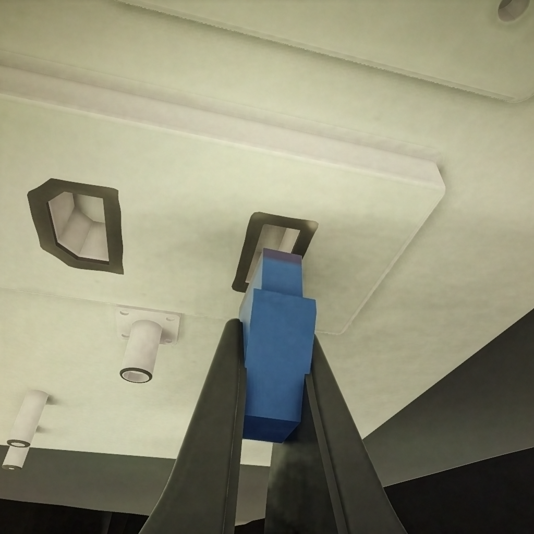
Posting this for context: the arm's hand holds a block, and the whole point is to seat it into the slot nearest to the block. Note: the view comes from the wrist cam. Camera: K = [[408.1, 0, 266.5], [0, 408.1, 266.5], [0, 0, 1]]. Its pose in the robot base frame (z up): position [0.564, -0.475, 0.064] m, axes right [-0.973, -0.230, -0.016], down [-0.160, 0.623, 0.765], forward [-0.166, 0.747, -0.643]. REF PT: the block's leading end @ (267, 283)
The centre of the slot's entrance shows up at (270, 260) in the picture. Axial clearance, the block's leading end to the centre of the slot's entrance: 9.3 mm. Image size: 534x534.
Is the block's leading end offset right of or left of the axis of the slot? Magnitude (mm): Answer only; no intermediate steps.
0.4 mm left
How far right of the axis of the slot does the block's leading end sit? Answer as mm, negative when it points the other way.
-0.4
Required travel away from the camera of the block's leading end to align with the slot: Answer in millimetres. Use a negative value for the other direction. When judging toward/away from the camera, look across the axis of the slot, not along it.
4.2
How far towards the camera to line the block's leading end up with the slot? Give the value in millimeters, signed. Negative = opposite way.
-4.2
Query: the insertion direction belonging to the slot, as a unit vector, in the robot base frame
[0.00, 0.00, -1.00]
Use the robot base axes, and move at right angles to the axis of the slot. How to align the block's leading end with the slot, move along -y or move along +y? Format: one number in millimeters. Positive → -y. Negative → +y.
-3.9
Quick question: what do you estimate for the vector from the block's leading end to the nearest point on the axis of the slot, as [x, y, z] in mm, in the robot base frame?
[-1.4, 3.9, 0.0]
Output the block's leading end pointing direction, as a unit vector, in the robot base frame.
[-0.01, -0.01, -1.00]
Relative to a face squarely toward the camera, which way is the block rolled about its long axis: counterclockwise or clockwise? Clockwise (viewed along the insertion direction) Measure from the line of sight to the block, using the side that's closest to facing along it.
clockwise
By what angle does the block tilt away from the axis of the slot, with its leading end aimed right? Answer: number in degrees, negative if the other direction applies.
1
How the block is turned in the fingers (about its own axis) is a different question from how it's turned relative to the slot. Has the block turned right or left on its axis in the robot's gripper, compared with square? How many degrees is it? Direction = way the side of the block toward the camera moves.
2° right
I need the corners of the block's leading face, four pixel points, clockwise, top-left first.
(263, 247), (302, 255), (271, 313), (239, 307)
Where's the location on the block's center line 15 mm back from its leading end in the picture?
(265, 360)
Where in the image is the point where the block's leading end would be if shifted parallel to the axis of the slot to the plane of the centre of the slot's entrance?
(268, 246)
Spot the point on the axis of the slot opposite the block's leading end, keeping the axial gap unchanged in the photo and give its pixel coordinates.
(270, 297)
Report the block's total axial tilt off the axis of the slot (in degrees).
1
